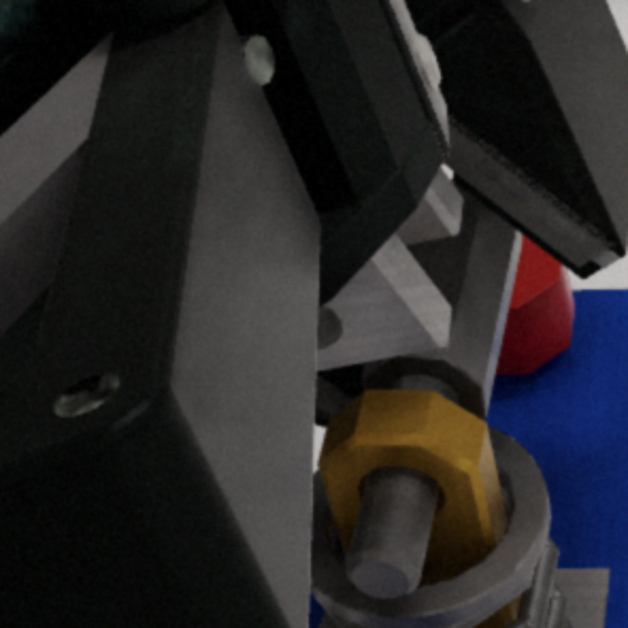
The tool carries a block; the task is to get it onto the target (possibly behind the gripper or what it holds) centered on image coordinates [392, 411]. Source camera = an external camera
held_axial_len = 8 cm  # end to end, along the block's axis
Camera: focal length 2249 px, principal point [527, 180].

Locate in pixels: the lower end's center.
[346, 294]
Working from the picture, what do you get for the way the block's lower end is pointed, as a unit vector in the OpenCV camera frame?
[0.39, 0.59, 0.70]
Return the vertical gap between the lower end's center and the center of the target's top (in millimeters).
16 mm
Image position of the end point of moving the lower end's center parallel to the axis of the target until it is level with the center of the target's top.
[372, 397]
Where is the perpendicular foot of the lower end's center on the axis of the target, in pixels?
[366, 308]
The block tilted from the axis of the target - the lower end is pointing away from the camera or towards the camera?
away
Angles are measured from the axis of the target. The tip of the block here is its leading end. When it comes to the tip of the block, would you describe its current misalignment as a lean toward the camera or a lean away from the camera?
Away
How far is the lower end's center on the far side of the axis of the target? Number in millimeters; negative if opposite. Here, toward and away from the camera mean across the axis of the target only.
3
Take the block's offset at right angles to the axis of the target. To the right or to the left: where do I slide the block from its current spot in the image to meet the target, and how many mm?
To the right, 2 mm
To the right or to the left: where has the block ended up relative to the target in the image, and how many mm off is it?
To the left, 2 mm
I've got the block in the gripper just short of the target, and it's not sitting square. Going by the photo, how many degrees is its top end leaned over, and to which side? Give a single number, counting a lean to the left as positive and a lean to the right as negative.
17°
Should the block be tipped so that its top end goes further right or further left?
right
